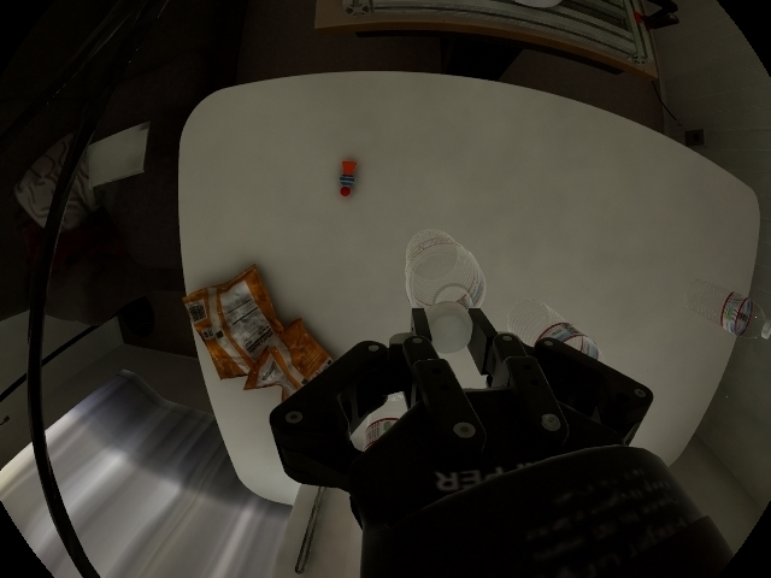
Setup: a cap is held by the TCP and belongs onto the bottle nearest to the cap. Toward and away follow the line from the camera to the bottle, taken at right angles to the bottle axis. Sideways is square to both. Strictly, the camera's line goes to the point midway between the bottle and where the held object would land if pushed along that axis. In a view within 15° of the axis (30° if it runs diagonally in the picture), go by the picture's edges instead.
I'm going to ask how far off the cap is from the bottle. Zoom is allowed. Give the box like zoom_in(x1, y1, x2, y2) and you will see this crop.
zoom_in(370, 250, 500, 380)
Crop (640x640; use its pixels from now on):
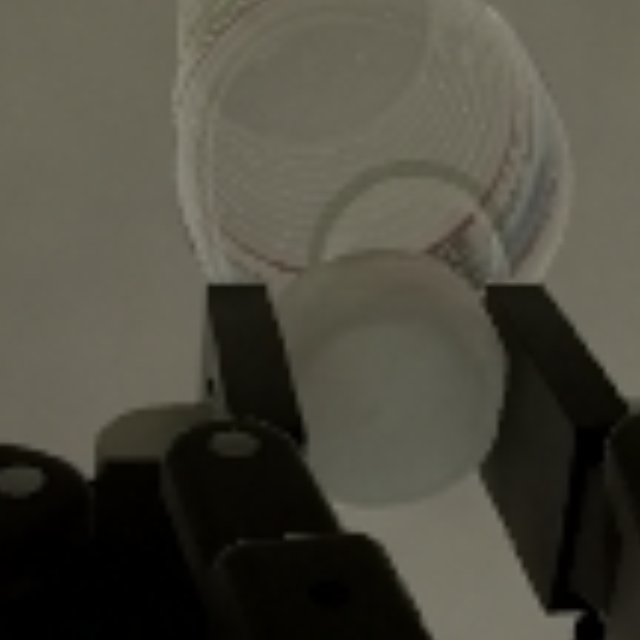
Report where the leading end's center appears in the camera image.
[372, 362]
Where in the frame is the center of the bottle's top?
[424, 288]
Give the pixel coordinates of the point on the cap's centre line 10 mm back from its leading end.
[388, 402]
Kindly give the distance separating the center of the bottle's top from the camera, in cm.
18.9 cm
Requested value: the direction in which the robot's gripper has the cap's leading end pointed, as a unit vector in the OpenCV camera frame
[0.01, -0.33, 0.94]
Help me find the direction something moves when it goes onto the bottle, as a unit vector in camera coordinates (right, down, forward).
[0.05, -0.28, 0.96]
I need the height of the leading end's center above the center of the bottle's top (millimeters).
18.5 mm
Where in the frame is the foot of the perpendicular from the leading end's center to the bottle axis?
[451, 343]
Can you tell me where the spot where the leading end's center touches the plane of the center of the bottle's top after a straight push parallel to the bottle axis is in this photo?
[351, 305]
